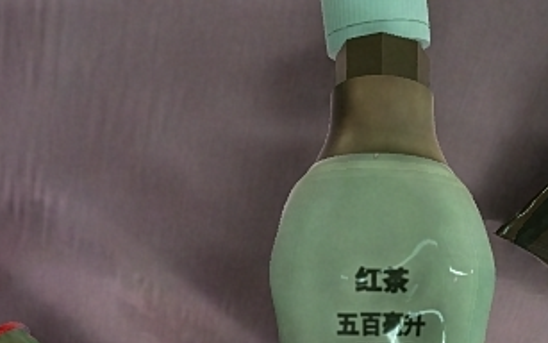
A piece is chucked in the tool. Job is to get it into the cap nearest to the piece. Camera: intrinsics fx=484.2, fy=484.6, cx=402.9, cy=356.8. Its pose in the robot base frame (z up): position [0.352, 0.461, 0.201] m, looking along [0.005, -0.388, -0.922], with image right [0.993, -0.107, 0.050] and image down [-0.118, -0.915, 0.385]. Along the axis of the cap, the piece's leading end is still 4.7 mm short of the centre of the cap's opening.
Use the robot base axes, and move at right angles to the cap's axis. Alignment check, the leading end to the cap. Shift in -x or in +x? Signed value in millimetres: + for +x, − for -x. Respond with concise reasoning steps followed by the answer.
Move right ≈ -0.8 mm, along [1.00, 0.00, 0.03]
Move away from the camera ≈ 16.7 mm, along [0.03, -0.01, -1.00]
x: -0.8 × 1.0 + 16.7 × 0.03 = -0.3 mm
Answer: -0.3

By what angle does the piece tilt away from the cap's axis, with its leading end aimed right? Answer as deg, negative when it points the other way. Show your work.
Leading end at (382, 57)
50 mm back along its center line: (381, 243)
If it were straight, that would be at (402, 241)
The difference has a component of 20.2 px left
At about 3.34 px/mm, that's 20.2 / 3.34 = 6.0 mm
Its back end leans asin(6.0 / 50) = 7° that way, so its leading end points right
Answer: 7

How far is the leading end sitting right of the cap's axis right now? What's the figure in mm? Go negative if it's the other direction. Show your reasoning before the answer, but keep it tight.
Leading end at (382, 57), cap at (379, 50)
Gap along the axis ≈ 4.7 mm
Pushed straight in, it lands at (380, 37)
Its miss has a component of 2.8 px right
Scale that way ≈ 3.48 px/mm
Offset = 2.8 / 3.48 = 0.8 mm
Answer: 0.8

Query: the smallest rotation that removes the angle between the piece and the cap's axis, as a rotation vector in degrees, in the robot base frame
[16, 0, 7]

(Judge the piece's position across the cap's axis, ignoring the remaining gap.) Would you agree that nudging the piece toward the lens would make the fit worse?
Yes

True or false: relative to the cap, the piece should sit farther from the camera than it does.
True

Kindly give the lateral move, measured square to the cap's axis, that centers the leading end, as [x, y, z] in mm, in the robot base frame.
[-0.3, -0.2, -16.7]

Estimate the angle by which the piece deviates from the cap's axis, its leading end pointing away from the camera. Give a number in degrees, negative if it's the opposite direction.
16

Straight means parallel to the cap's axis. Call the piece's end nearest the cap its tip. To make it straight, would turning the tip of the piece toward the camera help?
Yes

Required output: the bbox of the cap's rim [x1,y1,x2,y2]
[335, 39, 423, 61]

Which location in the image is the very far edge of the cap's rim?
(380, 59)

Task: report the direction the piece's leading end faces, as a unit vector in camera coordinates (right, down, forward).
[0.01, -0.99, -0.11]

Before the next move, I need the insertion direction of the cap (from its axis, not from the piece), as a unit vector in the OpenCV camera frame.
[-0.11, -0.92, -0.37]

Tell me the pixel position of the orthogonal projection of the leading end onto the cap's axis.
(381, 68)
